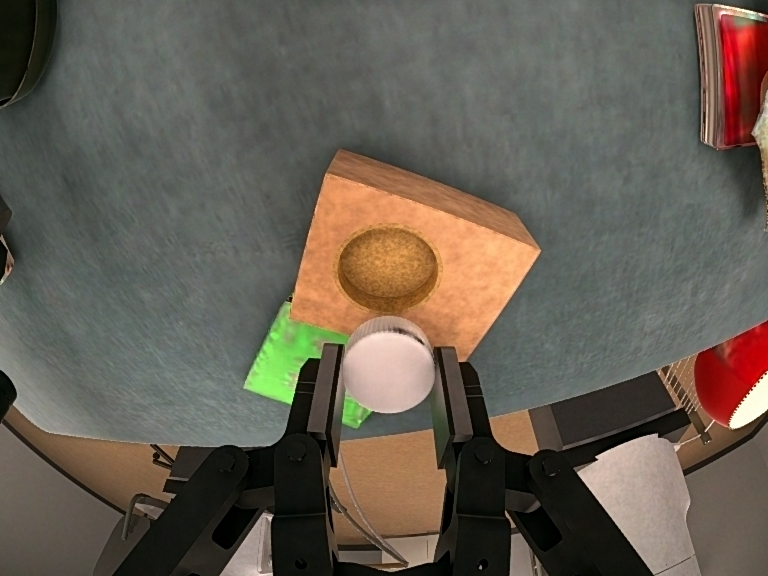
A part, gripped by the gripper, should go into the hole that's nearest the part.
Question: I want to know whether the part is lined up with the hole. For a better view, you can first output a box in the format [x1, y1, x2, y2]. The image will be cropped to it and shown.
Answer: [270, 220, 530, 480]
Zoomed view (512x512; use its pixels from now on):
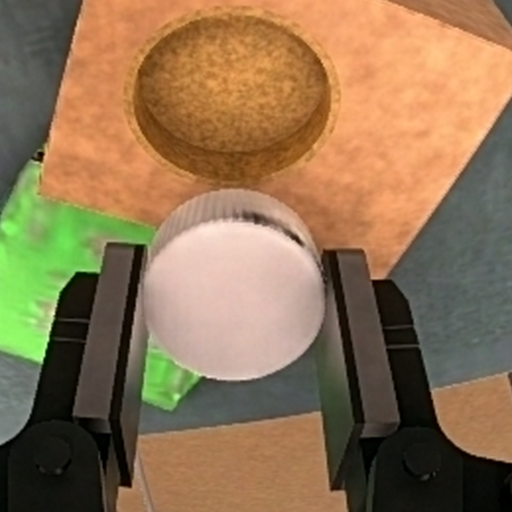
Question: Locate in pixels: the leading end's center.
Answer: (233, 265)
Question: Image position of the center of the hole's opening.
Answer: (231, 104)
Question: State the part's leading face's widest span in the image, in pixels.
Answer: 168
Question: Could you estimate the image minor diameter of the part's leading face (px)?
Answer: 150
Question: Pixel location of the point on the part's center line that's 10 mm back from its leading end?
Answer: (233, 290)
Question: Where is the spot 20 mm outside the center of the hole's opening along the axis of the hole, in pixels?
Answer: (231, 172)
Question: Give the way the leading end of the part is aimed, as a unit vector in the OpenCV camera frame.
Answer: [0.00, -0.26, 0.96]
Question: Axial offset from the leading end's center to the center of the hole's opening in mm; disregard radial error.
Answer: 19.2 mm
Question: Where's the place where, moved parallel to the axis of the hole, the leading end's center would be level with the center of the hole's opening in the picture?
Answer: (233, 197)
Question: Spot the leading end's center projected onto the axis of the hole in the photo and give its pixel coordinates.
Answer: (231, 169)
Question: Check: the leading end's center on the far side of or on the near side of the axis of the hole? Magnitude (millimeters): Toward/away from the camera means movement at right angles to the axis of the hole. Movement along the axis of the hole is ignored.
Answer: 23.5 mm to the far side
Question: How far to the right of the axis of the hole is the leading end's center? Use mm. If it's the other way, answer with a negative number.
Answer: +0.4
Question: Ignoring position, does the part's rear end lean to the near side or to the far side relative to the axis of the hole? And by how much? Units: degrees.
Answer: 21° to the near side
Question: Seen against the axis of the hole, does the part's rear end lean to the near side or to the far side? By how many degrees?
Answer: 21° to the near side
